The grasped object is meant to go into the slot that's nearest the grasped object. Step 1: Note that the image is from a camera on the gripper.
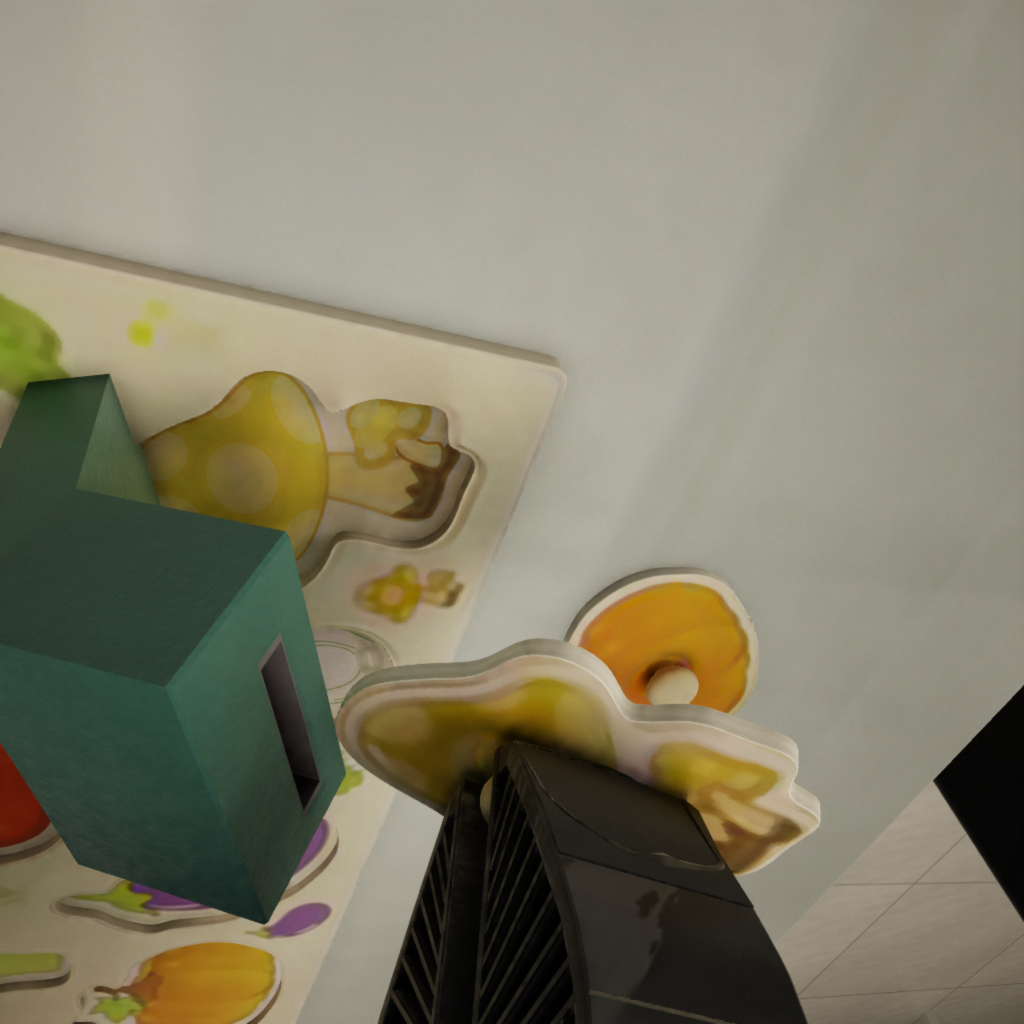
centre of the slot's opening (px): (293, 730)
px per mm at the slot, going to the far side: 2.9
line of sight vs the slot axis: 66°

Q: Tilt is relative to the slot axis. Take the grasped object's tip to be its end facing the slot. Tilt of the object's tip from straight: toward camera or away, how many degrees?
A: Toward, 2°
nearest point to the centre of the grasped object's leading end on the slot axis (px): (327, 739)

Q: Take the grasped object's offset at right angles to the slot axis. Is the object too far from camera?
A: Yes

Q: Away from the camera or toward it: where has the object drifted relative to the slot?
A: Away from it
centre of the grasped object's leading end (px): (338, 725)

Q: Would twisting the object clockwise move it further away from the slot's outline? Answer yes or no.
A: No

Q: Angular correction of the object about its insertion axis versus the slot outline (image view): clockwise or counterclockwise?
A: clockwise
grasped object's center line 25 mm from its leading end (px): (505, 755)
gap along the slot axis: 0.6 cm
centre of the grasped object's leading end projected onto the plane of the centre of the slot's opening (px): (305, 716)
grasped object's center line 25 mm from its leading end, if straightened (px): (501, 767)
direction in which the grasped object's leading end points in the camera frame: [-0.97, -0.12, 0.19]

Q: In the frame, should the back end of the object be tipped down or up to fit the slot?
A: down

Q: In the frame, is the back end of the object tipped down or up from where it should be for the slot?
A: up
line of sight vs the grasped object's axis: 70°
